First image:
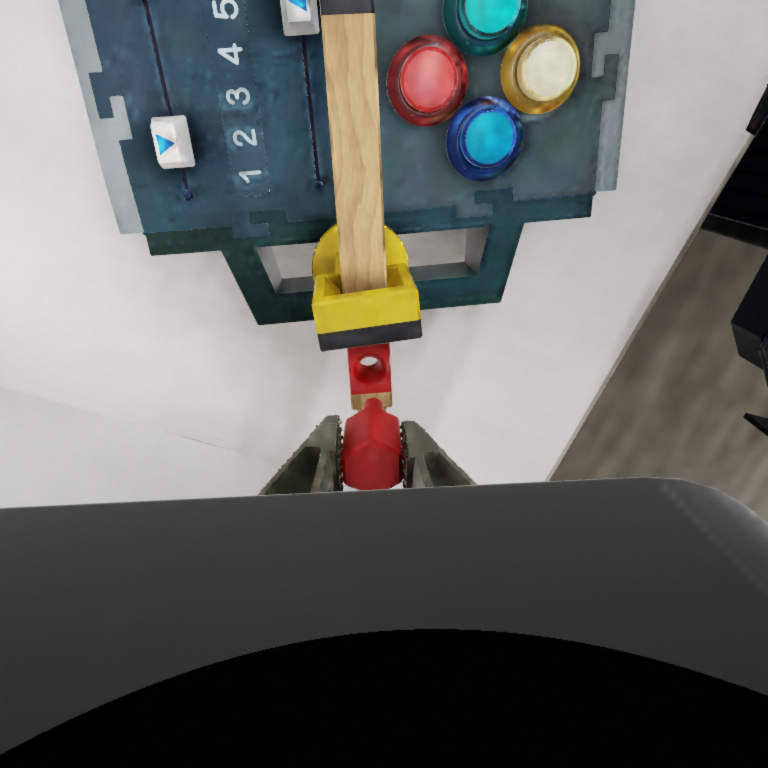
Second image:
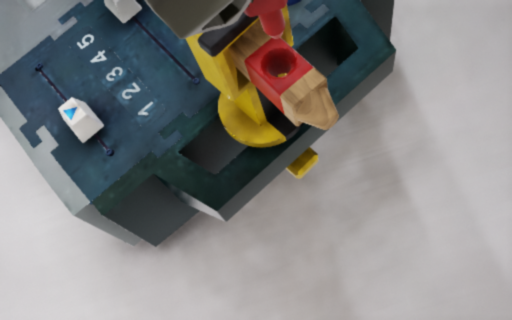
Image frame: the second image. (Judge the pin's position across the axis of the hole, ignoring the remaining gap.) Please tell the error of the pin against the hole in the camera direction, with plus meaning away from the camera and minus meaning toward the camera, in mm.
-2.7 mm
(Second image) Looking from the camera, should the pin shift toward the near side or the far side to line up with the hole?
Far side
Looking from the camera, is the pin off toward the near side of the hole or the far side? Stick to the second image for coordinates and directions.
Near side
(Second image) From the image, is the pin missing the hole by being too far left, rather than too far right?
No
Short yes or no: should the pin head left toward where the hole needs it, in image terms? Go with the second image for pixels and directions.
Yes
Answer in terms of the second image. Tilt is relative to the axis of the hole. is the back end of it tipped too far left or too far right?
left
